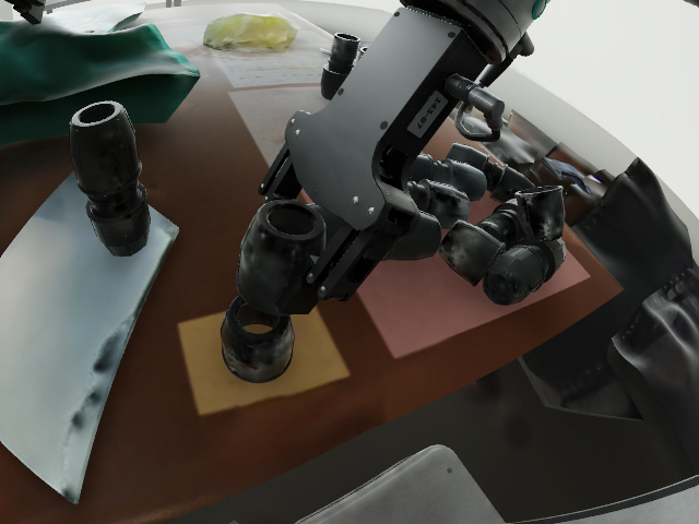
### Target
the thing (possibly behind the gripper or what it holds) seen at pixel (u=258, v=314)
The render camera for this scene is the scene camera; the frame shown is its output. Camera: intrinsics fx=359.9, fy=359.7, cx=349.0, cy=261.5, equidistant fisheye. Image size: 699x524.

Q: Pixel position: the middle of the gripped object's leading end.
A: [276, 283]
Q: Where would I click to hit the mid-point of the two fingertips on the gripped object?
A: [276, 268]
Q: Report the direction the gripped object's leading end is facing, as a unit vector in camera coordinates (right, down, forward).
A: [-0.29, 0.71, 0.64]
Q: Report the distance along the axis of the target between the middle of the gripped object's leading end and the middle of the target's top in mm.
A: 6 mm
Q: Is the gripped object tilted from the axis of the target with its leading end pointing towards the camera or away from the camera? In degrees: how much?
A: 7° towards
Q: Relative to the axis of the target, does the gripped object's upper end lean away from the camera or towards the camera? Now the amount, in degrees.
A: 7° away
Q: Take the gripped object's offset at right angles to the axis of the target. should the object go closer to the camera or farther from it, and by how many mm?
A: closer to the camera, 17 mm
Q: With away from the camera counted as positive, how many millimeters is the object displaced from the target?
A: 17 mm
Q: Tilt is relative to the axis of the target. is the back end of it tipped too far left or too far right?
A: right
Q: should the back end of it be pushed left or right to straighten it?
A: left
